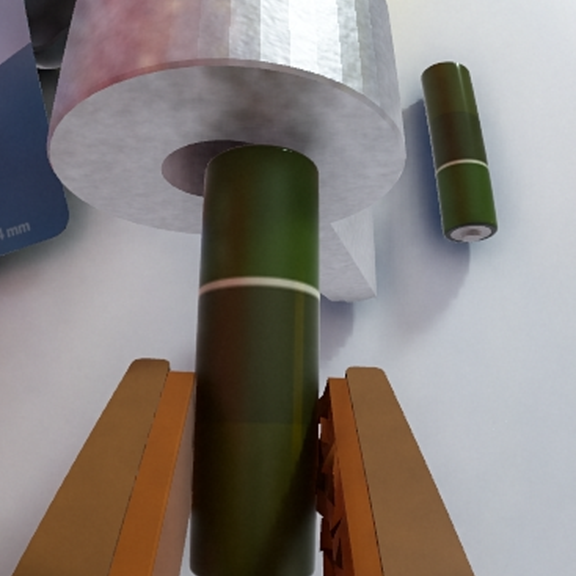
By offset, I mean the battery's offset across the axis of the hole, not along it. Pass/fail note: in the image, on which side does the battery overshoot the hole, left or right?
Right
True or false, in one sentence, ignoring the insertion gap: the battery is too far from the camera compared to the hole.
False, it is not too far from the camera.
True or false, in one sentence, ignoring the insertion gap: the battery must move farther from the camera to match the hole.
True, it must move farther from the camera.
